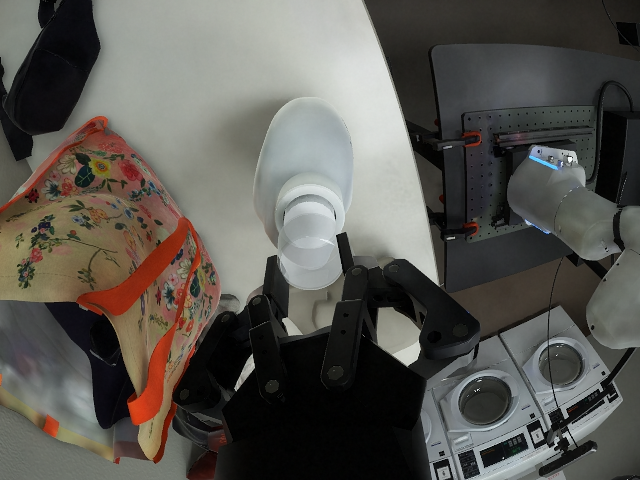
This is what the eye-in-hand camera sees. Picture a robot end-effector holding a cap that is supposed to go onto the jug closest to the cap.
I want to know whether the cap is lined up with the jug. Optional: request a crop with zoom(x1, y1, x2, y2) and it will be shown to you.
zoom(260, 190, 360, 290)
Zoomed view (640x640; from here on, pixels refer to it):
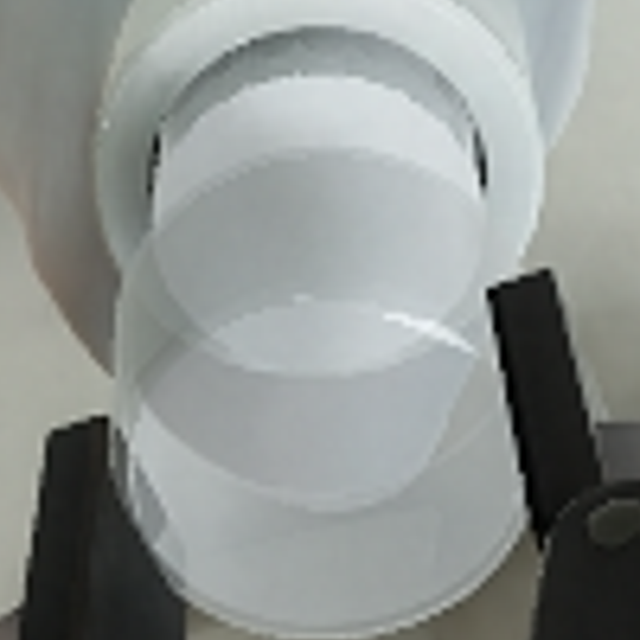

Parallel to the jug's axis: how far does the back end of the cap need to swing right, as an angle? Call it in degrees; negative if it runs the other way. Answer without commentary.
0

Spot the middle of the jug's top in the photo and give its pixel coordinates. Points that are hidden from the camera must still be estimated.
x=317, y=229

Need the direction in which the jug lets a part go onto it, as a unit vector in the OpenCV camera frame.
[-0.05, -0.51, 0.86]

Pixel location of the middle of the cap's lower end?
x=322, y=331

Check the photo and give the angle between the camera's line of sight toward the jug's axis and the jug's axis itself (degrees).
28 degrees

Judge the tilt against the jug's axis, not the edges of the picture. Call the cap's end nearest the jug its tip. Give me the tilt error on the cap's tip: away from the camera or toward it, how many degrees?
Toward the camera, 3°

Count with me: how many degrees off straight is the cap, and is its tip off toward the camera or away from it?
3 degrees, toward the camera.

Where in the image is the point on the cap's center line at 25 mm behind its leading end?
x=330, y=474

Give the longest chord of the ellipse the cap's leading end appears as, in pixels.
413 px

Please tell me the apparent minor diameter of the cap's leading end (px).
350 px

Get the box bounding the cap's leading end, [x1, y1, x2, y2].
[116, 145, 528, 496]

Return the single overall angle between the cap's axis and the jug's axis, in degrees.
3 degrees
